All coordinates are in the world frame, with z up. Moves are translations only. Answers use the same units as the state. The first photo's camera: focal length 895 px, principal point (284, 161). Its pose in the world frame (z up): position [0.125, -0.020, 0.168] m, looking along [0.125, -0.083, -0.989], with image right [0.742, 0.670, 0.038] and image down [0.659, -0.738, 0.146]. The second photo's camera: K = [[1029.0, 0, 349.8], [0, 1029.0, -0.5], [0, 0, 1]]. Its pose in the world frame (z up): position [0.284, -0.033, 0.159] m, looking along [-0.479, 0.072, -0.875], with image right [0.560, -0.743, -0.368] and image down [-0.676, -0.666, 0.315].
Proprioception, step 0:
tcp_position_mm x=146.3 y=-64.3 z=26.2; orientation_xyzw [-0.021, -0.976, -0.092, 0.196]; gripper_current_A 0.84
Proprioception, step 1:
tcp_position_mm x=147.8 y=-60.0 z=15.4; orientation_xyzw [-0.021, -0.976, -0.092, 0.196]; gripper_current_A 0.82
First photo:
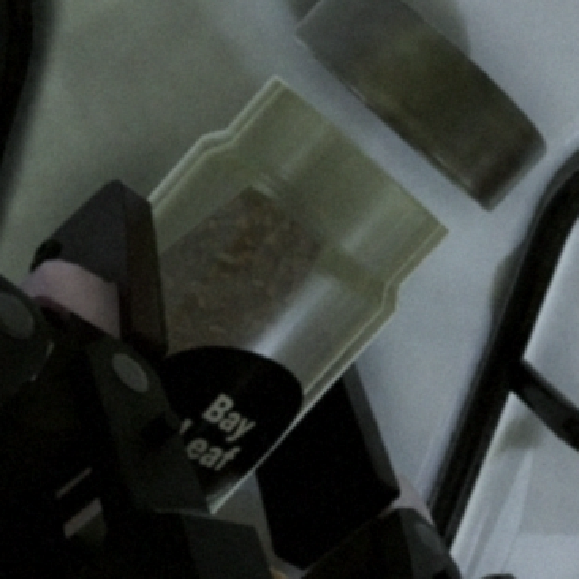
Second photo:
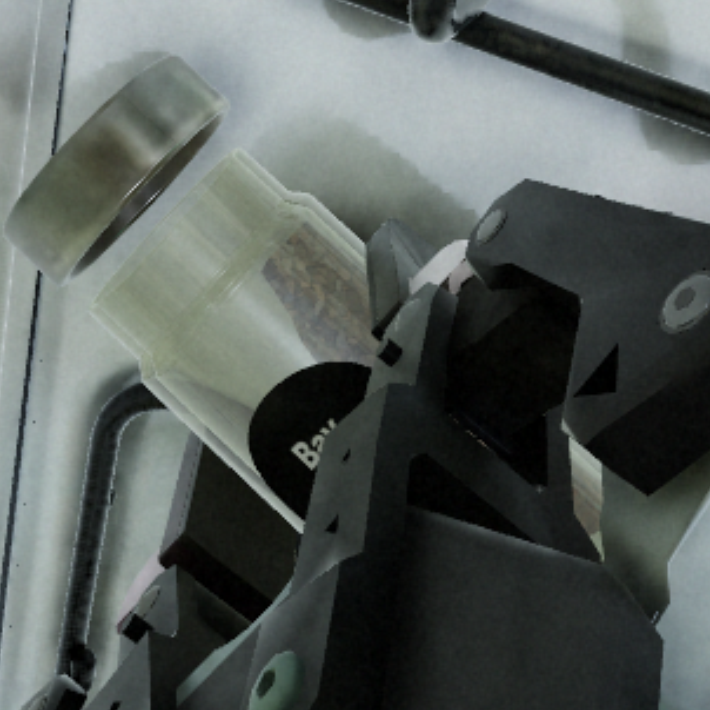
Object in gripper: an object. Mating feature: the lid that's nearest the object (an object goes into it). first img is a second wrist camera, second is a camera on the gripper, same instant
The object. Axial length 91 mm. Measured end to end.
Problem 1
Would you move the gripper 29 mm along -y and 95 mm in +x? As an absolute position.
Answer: x=242.8 y=-89.0 z=15.4
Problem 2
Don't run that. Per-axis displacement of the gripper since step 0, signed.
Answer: x=1.5 y=4.3 z=-10.8
